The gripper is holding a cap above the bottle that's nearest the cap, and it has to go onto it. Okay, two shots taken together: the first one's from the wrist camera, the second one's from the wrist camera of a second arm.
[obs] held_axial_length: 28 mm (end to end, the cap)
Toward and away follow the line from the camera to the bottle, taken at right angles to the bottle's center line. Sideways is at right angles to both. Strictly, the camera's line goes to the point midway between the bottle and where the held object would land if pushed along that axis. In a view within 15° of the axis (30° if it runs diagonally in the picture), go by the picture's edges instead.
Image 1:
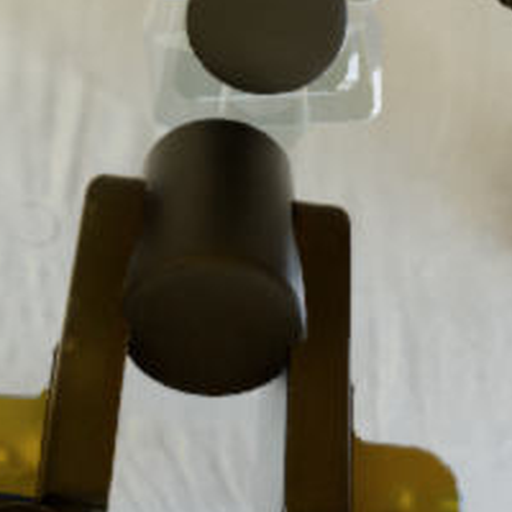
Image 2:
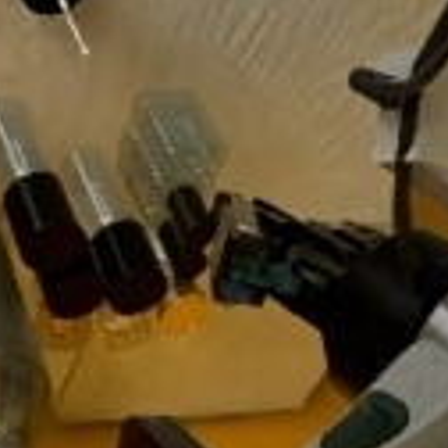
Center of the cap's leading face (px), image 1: (217, 185)
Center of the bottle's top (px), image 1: (264, 118)
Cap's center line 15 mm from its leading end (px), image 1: (214, 259)
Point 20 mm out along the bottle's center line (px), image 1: (265, 200)
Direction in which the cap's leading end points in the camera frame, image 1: [-0.04, -0.41, 0.91]
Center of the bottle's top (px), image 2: (204, 181)
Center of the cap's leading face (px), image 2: (227, 208)
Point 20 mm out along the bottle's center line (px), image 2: (219, 209)
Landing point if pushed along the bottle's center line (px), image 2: (213, 183)
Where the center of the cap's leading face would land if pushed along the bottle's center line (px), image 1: (222, 111)

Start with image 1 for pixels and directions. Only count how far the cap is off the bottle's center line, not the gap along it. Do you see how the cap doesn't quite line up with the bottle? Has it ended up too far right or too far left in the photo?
It's ended up too far left.

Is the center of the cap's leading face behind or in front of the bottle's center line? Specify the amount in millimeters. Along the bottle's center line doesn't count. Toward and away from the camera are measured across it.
0.8 mm in front
